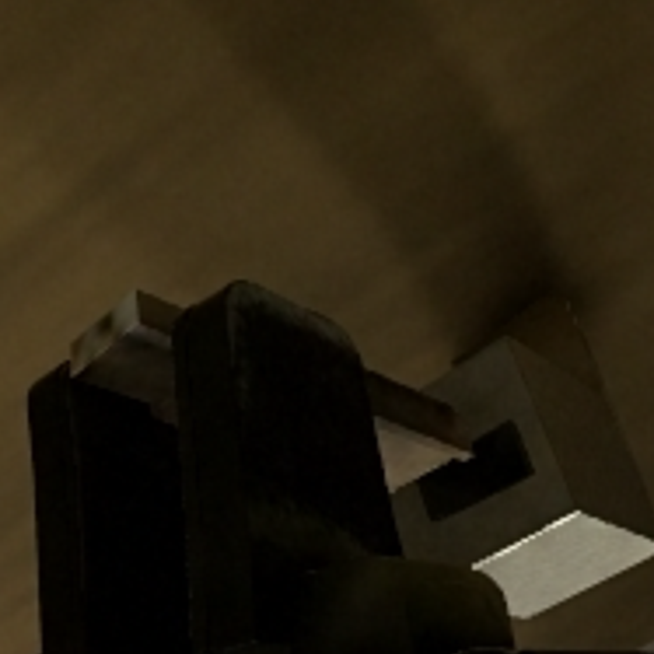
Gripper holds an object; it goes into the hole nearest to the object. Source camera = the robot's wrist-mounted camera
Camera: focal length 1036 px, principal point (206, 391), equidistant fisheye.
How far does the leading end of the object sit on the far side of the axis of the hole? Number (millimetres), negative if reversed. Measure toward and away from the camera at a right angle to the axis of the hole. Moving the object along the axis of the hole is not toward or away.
0.1
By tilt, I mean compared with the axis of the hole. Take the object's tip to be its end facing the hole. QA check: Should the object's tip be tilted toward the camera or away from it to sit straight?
The tip should be tilted 7° away from the camera.
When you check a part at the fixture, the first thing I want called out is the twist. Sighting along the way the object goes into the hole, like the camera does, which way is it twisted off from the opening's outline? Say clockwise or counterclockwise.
clockwise
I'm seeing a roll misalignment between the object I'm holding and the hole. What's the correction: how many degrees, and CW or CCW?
4° CCW
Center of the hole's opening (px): (473, 474)
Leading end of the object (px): (425, 455)
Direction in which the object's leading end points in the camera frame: [0.75, 0.27, 0.60]
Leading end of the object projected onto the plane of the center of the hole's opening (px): (473, 473)
